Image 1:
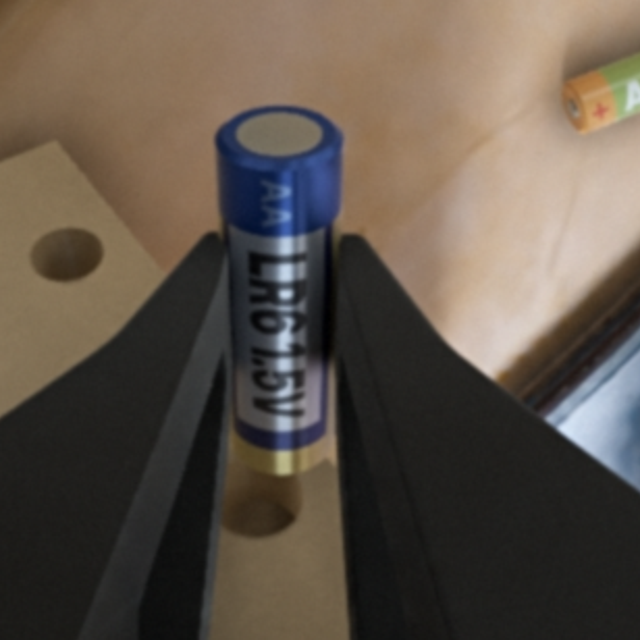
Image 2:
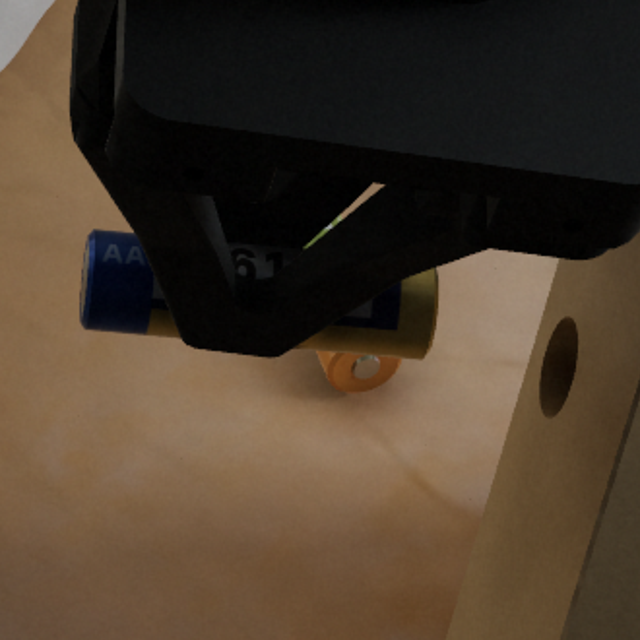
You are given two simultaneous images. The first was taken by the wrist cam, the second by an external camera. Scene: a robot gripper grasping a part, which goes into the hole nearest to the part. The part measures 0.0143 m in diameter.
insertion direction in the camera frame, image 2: [0.94, 0.19, 0.29]
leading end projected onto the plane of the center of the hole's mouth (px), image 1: [281, 507]
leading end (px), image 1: [281, 441]
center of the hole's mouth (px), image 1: [255, 496]
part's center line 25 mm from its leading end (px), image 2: [262, 295]
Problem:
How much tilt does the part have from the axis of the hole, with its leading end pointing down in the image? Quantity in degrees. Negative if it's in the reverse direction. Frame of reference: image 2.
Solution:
-6
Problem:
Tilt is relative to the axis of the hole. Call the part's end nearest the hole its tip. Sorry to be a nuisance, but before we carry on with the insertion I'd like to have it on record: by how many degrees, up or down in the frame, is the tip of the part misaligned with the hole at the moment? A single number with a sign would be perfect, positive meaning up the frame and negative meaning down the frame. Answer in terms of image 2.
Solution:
+6°
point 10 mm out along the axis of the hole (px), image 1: [254, 465]
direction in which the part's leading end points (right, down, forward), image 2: [0.98, 0.09, 0.16]
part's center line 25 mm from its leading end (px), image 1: [280, 309]
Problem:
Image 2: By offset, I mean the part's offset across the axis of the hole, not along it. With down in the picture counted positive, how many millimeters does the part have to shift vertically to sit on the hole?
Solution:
4.4 mm
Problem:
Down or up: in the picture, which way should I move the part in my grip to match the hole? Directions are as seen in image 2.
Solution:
down
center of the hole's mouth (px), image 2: [558, 367]
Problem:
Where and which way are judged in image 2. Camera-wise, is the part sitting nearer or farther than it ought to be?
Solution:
farther
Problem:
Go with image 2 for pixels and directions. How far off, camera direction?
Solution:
1.0 mm too far from the camera.
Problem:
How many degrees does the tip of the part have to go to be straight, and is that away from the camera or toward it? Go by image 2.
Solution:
7°, away from the camera
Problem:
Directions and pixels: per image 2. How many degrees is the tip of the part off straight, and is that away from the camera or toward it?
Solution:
7°, toward the camera
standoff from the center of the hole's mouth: 19.9 mm
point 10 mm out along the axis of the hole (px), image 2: [494, 354]
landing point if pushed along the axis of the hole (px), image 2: [562, 337]
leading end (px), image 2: [434, 311]
